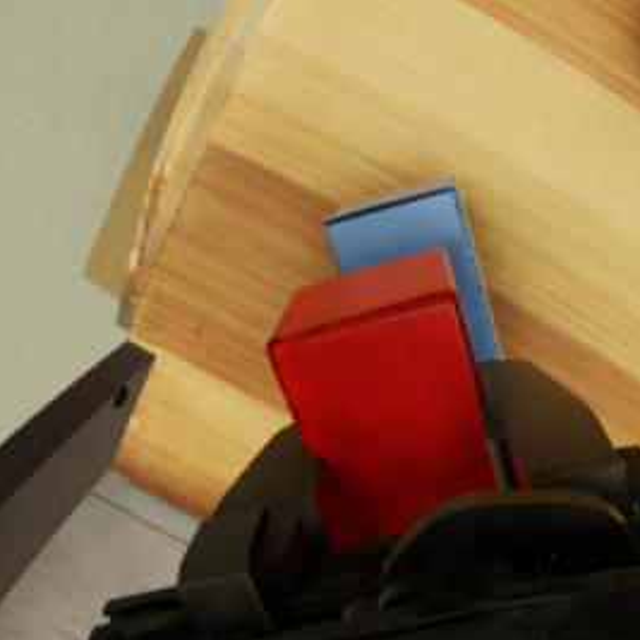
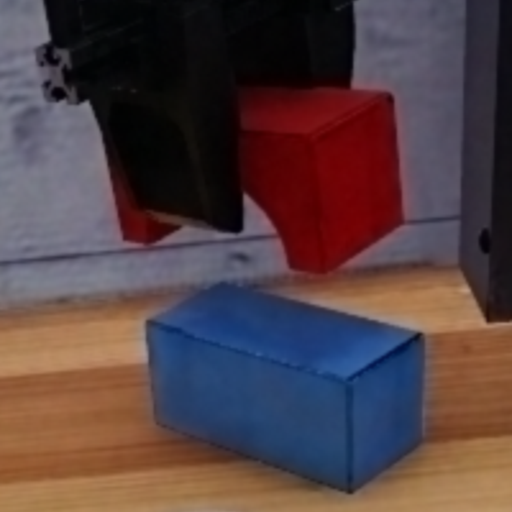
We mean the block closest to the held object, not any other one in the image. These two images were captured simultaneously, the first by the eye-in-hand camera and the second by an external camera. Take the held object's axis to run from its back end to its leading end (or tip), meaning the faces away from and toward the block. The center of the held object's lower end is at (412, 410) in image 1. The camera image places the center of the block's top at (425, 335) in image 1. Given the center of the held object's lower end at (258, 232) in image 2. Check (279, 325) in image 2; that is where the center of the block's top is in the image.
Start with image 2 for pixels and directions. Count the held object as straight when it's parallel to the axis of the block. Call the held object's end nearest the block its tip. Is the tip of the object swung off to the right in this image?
Yes.

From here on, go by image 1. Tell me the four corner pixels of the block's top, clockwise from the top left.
(320, 221), (455, 183), (520, 442), (400, 468)

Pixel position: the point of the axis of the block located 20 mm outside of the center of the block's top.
(421, 368)

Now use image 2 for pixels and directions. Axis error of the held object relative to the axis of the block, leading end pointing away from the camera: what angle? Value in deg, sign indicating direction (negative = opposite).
+1

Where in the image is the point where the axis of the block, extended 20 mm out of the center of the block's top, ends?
(275, 242)

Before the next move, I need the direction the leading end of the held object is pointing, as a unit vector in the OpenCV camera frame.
[0.19, 0.83, 0.53]

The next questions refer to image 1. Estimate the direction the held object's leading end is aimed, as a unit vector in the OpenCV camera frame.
[-0.02, -0.51, 0.86]

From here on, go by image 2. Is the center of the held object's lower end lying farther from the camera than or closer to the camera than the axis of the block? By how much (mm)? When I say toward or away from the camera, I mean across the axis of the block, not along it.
Farther, 8.5 mm

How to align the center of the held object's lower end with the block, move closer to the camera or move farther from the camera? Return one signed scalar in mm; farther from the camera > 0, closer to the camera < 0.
-8.5

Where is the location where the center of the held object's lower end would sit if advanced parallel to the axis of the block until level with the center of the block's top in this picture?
(262, 311)

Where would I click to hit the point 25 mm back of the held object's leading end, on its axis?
(242, 124)

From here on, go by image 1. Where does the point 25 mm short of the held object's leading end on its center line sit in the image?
(415, 477)

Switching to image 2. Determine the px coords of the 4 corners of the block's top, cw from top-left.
(140, 320), (221, 278), (429, 331), (349, 381)

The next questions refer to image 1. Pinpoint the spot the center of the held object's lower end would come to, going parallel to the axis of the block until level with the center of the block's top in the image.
(418, 374)

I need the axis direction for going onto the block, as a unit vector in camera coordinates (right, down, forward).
[0.06, -0.48, 0.88]
